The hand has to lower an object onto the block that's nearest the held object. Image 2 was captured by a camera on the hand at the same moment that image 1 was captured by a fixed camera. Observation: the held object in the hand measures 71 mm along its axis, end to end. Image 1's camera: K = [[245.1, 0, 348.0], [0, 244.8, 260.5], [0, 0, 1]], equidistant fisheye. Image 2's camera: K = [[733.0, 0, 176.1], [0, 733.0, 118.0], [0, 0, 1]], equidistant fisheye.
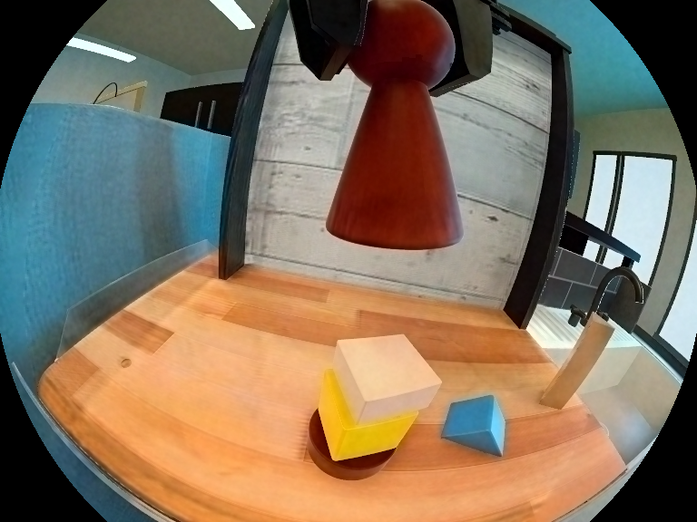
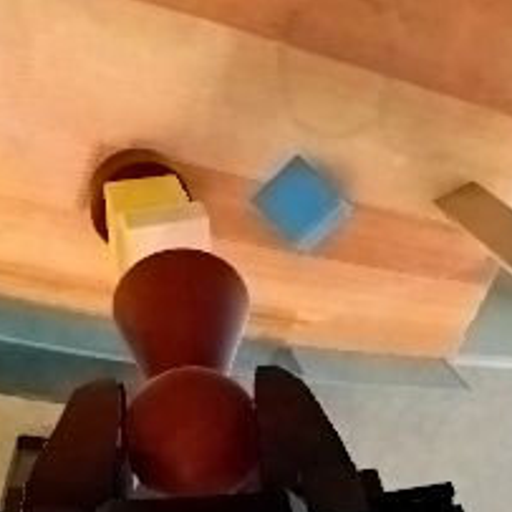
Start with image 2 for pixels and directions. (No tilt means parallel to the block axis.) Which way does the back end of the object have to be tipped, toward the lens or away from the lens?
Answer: Away from the lens

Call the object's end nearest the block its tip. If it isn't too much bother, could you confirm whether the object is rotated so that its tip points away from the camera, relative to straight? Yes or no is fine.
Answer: Yes

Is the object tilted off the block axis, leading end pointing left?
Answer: No

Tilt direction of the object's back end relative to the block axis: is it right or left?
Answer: Left

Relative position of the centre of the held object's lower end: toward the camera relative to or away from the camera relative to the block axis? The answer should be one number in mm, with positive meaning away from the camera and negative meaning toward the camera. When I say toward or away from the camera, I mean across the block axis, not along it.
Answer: -9.9

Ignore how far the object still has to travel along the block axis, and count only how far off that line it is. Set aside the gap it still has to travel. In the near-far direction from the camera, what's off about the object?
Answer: It's too near the camera.
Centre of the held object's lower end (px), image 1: [394, 229]
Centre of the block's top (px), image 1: [388, 361]
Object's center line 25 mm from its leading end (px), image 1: [398, 141]
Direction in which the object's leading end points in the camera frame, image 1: [-0.01, 0.93, 0.36]
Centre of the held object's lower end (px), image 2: [180, 306]
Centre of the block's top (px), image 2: [171, 259]
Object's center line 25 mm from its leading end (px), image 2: [184, 357]
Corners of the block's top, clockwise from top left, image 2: [126, 229], [209, 216], [213, 287], [134, 301]
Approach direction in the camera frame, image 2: [-0.20, -0.31, 0.93]
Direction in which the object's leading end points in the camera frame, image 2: [-0.03, -0.30, 0.95]
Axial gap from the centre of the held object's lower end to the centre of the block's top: 42.4 mm
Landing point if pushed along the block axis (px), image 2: [155, 239]
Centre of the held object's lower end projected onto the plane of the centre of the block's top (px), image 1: [365, 346]
